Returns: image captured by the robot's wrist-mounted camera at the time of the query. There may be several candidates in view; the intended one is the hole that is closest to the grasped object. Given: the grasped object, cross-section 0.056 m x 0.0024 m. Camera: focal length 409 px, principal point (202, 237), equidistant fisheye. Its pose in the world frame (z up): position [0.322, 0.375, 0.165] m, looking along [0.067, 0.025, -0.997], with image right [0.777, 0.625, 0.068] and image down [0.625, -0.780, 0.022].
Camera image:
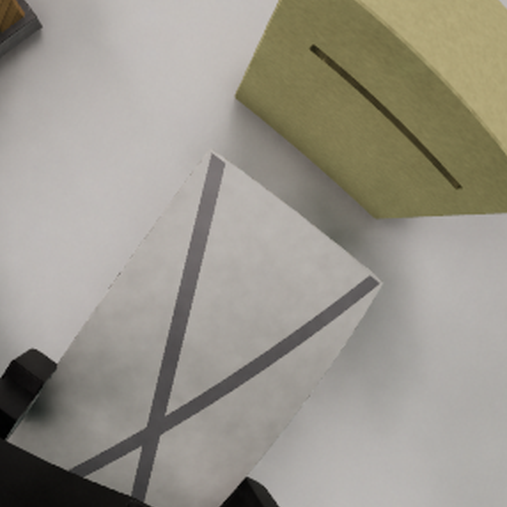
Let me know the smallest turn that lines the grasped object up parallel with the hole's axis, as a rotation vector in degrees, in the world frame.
[4, 0, -3]
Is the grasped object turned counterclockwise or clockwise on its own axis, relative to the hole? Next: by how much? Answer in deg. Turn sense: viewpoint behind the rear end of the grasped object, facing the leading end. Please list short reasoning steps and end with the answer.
Across its leading end, its midline runs from (209, 148) to (382, 282)
Matched to the hole, that would run from (209, 148) to (383, 282)
So it's rolled about 1° clockwise
Final answer: clockwise, 1°
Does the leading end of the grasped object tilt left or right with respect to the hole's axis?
left
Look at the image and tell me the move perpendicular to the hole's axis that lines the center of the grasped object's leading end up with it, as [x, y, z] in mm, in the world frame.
[3.3, 0.0, 0.8]
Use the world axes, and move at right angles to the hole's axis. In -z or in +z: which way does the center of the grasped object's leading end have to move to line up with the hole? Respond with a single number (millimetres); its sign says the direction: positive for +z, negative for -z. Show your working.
Move right ≈ 3.3 mm, along [0.97, 0.00, 0.25]
Move away from the camera ≈ 0.0 mm, along [0.25, 0.00, -0.97]
z: 3.3 × 0.25 + 0.0 × -0.97 = 0.8 mm
Final answer: 0.8
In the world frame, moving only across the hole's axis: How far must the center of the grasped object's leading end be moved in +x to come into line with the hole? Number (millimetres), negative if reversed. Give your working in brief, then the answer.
Move right ≈ 3.3 mm, along [0.97, 0.00, 0.25]
Move away from the camera ≈ 0.0 mm, along [0.25, 0.00, -0.97]
x: 3.3 × 0.97 + 0.0 × 0.25 = 3.2 mm
Final answer: 3.2
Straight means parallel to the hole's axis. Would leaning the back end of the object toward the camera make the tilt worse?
Yes
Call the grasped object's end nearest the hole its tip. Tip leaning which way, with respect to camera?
Away from the camera.
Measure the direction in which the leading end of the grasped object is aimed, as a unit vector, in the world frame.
[-0.06, 1.00, -0.06]
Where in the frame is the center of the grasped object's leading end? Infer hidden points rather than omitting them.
(303, 218)
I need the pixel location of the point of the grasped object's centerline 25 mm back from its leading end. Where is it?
(245, 304)
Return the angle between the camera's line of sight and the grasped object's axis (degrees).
75°
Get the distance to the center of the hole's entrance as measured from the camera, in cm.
11.4 cm
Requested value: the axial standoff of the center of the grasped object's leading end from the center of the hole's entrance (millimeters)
37.2 mm
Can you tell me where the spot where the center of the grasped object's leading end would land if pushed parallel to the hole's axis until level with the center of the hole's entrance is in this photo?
(382, 110)
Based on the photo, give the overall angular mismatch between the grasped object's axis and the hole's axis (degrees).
5°
